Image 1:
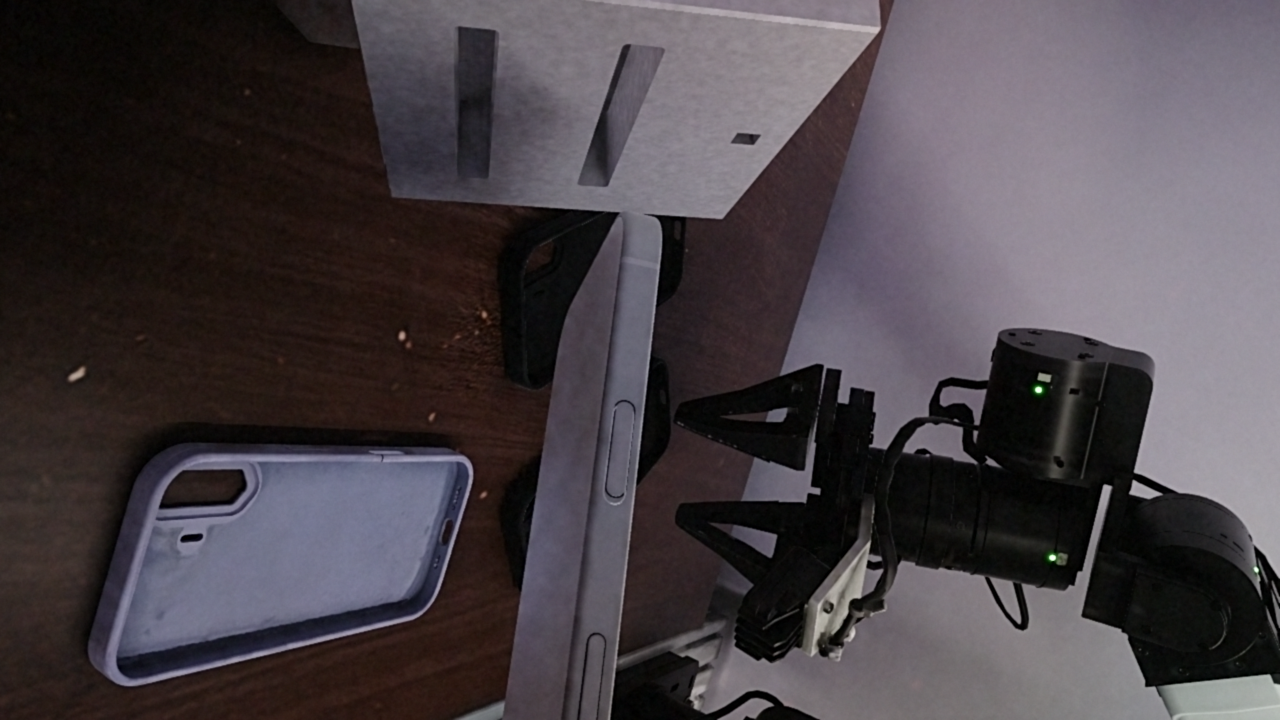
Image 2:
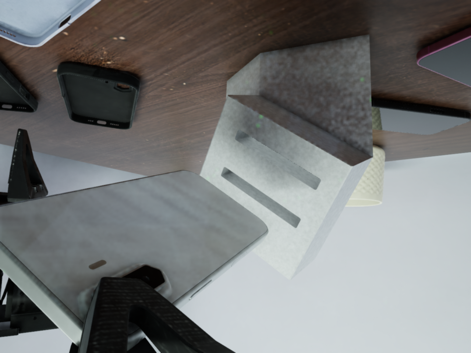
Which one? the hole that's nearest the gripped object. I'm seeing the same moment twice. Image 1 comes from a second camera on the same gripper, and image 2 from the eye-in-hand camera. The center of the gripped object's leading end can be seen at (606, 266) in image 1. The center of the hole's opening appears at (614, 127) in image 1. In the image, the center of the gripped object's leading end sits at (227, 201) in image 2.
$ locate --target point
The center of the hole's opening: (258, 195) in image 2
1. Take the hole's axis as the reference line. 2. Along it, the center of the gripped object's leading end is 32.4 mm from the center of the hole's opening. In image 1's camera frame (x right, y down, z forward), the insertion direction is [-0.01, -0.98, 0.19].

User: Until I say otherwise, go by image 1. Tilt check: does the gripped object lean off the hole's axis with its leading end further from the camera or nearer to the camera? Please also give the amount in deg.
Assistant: Further, 9.7°

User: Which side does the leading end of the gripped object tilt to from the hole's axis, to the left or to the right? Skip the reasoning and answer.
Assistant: Right

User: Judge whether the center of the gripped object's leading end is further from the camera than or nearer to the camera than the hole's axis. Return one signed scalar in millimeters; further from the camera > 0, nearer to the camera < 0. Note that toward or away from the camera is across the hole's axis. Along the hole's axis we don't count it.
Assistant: 4.8

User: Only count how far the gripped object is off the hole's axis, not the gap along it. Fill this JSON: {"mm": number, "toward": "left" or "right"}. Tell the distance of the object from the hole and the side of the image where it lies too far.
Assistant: {"mm": 1.6, "toward": "left"}

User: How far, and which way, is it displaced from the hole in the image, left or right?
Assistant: 1.6 mm left

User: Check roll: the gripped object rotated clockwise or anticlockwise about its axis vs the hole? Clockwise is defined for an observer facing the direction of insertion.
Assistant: Clockwise
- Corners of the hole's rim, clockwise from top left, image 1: (623, 43), (666, 47), (607, 187), (576, 185)
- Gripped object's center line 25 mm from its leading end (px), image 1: (593, 366)
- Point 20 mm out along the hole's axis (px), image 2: (243, 202)
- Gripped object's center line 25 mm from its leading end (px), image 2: (210, 208)
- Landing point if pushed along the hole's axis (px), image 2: (253, 191)
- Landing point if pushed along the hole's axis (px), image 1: (607, 136)
